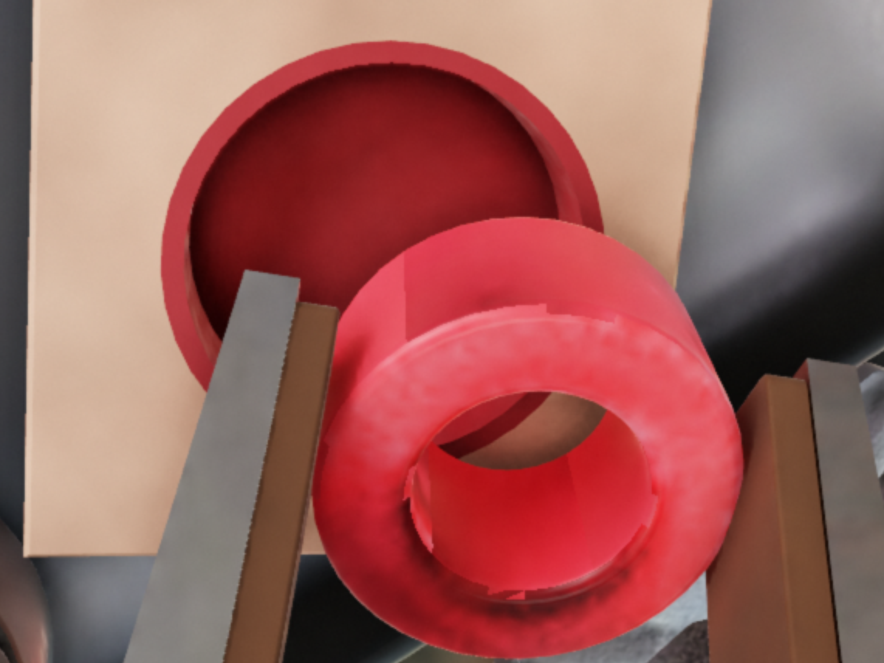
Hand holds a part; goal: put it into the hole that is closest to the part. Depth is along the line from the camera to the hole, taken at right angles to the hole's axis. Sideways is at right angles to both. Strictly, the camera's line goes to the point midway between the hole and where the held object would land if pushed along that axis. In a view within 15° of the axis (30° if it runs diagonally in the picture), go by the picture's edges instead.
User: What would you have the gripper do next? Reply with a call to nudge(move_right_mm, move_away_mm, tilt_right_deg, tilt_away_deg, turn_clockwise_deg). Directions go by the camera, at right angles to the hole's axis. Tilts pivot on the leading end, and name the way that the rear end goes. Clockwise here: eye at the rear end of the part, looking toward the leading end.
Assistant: nudge(-3.7, -11.9, 12, -8, 0)
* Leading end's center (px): (512, 384)
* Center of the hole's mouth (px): (391, 265)
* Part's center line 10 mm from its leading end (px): (525, 455)
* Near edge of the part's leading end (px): (421, 235)
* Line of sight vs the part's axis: 32 degrees
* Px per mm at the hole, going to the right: 11.8
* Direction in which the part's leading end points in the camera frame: [-0.10, -0.42, 0.90]
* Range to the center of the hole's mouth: 10.2 cm
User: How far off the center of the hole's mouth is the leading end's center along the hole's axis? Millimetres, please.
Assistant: Can't tell exactly from nearly end-on: about 0 to 9 mm. A side view would help.
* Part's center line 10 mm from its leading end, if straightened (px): (540, 428)
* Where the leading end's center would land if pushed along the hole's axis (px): (494, 357)
